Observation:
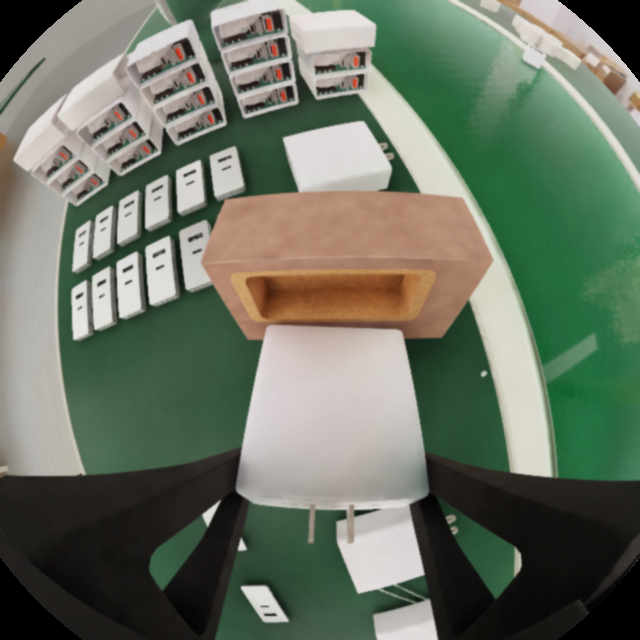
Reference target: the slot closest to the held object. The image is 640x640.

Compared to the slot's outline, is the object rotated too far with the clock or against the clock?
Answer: with
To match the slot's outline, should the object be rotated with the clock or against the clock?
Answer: against
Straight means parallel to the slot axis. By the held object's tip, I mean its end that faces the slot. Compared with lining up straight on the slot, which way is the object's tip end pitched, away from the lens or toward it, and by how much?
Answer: Away from the lens, 16°
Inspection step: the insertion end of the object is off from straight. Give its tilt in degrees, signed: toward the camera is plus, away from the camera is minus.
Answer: -16°
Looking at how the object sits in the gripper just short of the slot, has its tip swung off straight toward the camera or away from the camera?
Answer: Its tip has swung 16° away from the camera.
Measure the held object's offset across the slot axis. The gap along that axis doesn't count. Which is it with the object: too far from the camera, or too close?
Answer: Too far from the camera, 28.5 mm.
